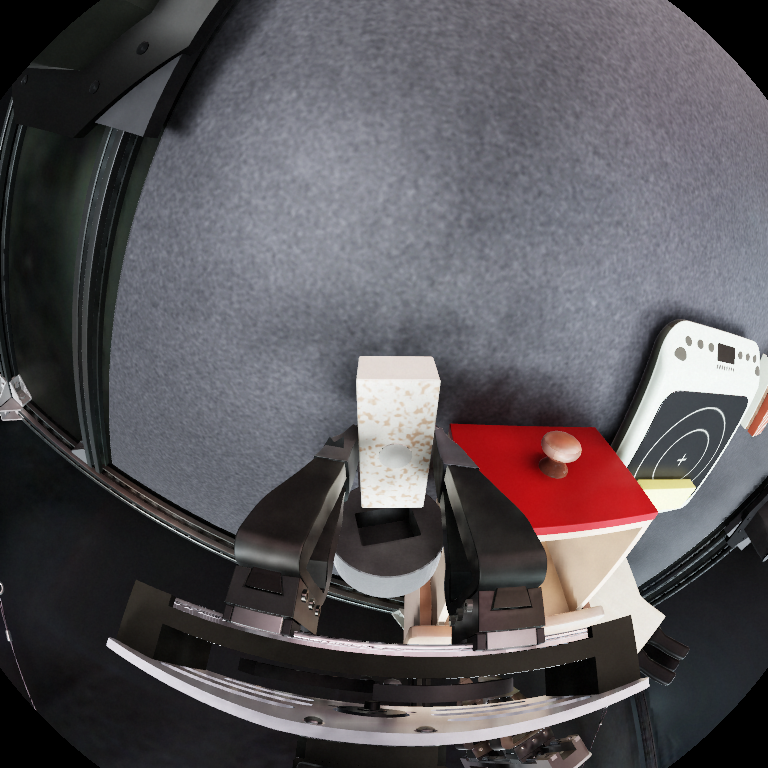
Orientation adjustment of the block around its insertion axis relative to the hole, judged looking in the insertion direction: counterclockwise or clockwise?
counterclockwise

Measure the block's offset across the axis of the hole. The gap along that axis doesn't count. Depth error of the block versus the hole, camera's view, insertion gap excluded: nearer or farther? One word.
farther

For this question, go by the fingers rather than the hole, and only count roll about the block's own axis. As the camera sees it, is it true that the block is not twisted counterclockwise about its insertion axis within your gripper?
No

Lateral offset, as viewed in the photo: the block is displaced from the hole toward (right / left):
Right

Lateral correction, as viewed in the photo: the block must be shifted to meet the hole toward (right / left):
Left
